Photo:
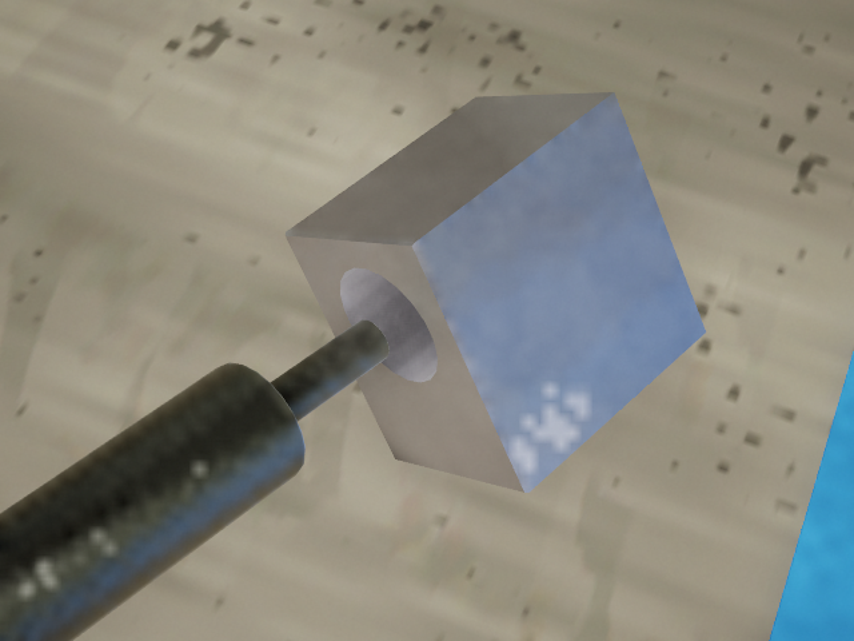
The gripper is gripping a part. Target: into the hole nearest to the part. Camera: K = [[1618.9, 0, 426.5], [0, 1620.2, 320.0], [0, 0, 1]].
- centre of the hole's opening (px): [387, 325]
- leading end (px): [373, 338]
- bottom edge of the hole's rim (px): [430, 379]
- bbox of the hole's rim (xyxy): [340, 267, 437, 382]
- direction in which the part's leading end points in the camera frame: [0.70, -0.50, 0.52]
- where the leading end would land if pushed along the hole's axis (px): [388, 327]
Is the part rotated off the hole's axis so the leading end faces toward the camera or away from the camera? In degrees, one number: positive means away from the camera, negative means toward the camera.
3
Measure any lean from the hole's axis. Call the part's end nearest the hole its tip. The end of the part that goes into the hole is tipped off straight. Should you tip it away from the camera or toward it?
toward
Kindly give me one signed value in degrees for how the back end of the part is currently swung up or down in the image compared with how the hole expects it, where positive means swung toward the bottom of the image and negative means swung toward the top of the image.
-2°
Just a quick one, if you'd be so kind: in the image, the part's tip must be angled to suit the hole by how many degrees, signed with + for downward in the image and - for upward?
-2°
